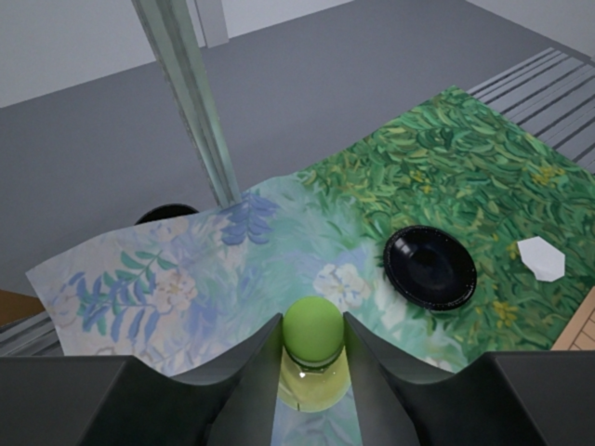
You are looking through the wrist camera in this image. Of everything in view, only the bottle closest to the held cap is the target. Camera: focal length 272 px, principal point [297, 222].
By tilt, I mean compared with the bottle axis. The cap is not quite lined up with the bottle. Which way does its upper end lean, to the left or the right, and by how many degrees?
To the left, 4°

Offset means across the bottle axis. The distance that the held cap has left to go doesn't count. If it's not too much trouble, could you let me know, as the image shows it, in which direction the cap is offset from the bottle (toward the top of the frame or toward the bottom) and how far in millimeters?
Toward the top of the frame, 4.9 mm

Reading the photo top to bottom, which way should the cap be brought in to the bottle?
Toward the bottom

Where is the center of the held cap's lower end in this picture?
[313, 334]

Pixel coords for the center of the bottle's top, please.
[314, 346]

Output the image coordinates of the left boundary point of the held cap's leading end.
[282, 335]

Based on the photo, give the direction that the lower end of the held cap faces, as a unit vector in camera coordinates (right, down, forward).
[0.07, 0.53, 0.85]

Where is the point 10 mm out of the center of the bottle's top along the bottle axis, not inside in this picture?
[315, 344]

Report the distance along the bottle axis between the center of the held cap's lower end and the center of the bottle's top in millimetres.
Unclear from nearly end-on: roughly 0 to 16 mm. A look from the side would help.

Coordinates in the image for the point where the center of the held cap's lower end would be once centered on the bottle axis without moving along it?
[315, 344]

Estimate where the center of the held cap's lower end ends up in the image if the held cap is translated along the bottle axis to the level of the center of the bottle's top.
[312, 337]

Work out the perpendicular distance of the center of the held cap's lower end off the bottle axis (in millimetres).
5.0 mm
